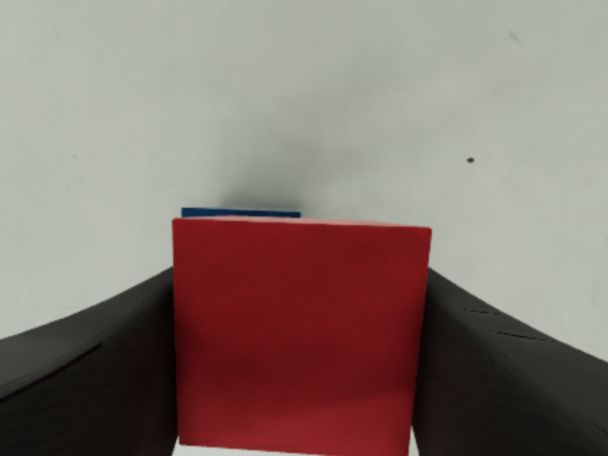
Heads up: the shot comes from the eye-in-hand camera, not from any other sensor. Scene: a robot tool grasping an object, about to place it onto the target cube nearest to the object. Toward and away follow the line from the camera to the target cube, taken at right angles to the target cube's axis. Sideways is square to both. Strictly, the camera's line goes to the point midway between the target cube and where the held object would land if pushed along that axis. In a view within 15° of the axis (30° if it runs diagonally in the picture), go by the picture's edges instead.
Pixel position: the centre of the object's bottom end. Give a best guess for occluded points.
[299, 286]

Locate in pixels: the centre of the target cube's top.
[239, 269]

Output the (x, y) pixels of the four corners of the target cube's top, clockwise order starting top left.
[179, 206], [301, 211], [296, 328], [183, 321]

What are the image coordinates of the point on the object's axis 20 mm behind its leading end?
[298, 302]

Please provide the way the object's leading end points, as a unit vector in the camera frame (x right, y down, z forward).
[0.05, -0.15, 0.99]

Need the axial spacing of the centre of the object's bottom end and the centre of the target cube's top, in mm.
16

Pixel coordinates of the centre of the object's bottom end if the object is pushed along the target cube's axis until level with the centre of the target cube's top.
[300, 275]

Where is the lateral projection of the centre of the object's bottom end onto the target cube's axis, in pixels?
[230, 278]

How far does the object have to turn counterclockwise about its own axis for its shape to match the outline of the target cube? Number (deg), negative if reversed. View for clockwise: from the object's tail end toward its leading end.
0

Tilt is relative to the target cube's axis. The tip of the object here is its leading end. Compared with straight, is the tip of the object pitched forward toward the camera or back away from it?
The tip is pitched back away from the camera.

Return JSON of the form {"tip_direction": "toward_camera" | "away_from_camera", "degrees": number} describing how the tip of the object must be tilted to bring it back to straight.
{"tip_direction": "toward_camera", "degrees": 2}

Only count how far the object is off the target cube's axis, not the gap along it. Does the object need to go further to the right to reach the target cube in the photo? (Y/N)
N

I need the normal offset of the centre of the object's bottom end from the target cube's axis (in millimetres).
26
